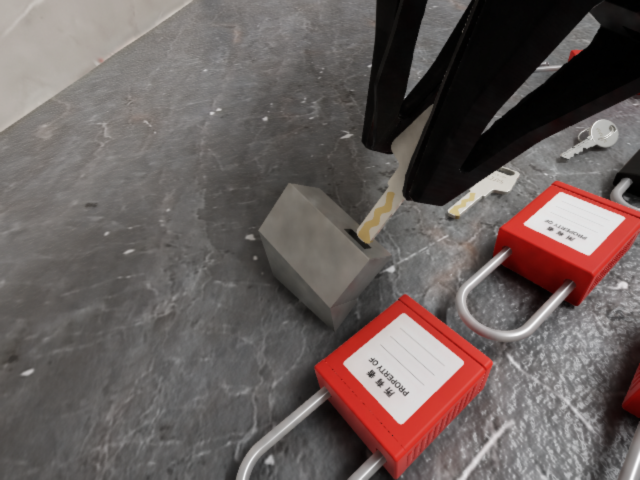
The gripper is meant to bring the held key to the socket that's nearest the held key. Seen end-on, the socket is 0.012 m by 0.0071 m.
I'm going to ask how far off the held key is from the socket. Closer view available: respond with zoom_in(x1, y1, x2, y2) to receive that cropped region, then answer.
zoom_in(310, 170, 450, 310)
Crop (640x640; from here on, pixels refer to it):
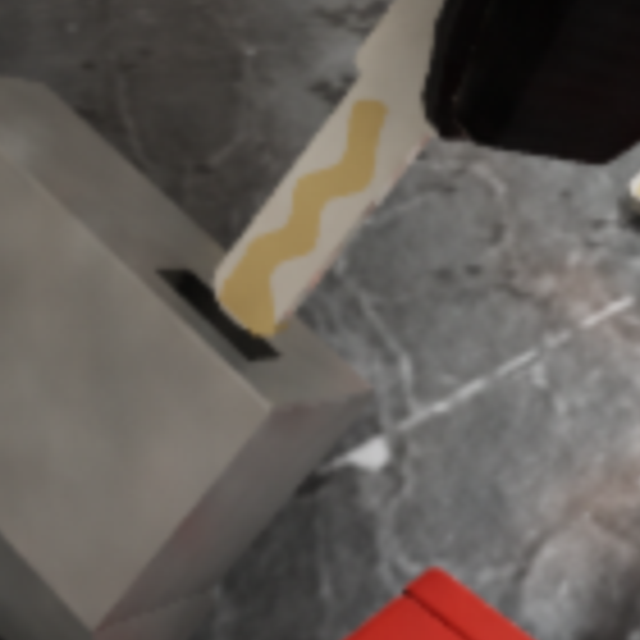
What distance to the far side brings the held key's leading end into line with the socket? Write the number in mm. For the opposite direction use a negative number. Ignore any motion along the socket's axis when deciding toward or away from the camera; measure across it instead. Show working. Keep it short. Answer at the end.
Leading end at [238, 317], socket at [217, 313]
Gap along the axis ≈ 2.8 mm
Pushed straight in, it lands at [218, 343]
Its miss has a component of 23.2 px to the near side
Scale that way ≈ 3.61 px/mm
Offset = 23.2 / 3.61 = 6.4 mm
Answer: +6.4
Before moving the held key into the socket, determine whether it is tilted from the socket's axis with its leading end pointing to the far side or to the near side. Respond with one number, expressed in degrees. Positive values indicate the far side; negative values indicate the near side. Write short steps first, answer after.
If it were straight, the held key would be seen about 73° from end-on
It's seen about 65° from end-on
Its tail end leans 73 - 65 = 8° to the near side, so its leading end points to the far side
Answer: +8
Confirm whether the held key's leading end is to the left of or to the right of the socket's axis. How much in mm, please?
right, 1.6 mm
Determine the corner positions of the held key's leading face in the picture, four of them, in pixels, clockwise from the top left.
[202, 291], [217, 287], [274, 344], [261, 349]
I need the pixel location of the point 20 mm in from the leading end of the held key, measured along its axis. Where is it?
[382, 129]
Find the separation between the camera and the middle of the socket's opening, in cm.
15.1 cm
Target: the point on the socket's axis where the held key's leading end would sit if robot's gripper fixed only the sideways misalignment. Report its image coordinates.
[236, 288]
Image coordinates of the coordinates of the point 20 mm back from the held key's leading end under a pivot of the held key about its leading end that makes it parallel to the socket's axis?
[390, 123]
